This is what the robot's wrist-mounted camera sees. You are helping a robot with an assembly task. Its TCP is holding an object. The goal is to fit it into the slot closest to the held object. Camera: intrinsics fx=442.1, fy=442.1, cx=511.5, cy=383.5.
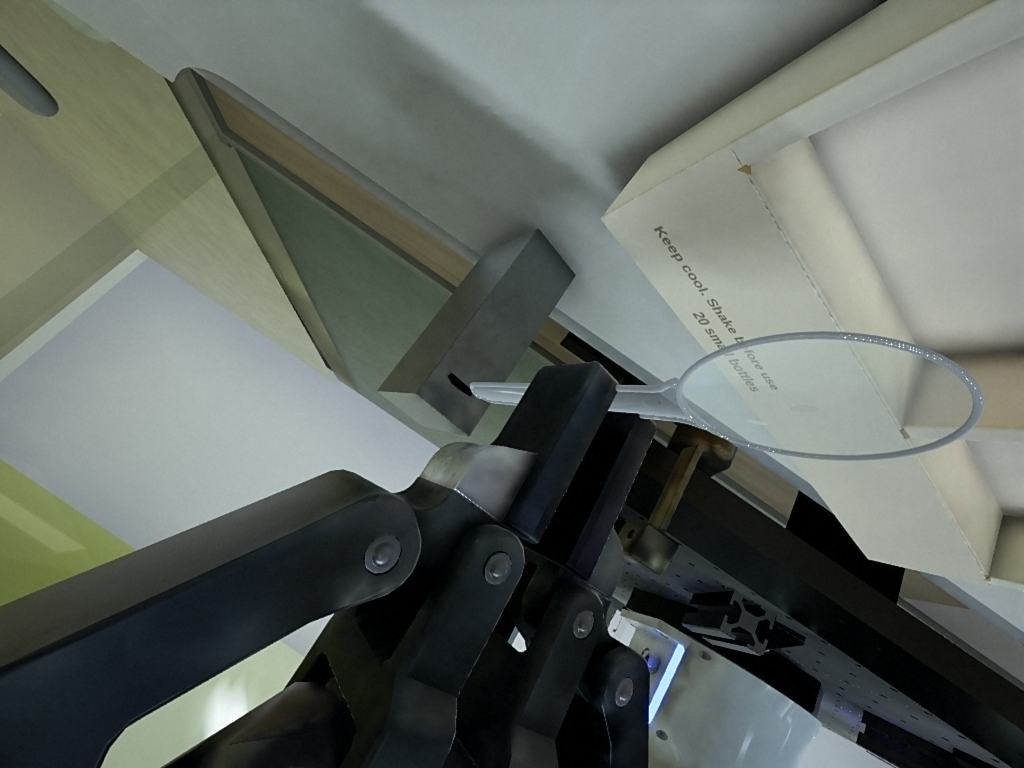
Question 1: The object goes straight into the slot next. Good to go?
No. Move the object 2.5 mm toward the top of the picture and 2.3 mm toward the viewer. Then push it straight in.
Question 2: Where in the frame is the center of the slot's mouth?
[460, 385]
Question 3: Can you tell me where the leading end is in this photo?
[475, 393]
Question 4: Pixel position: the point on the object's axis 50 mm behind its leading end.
[576, 398]
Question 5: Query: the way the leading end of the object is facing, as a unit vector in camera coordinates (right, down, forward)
[-0.56, 0.00, 0.83]
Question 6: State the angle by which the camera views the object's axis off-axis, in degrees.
29 degrees
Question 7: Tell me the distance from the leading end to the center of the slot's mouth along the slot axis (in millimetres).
7.1 mm
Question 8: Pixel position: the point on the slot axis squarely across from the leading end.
[470, 385]
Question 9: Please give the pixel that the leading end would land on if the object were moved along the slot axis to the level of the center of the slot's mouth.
[465, 392]
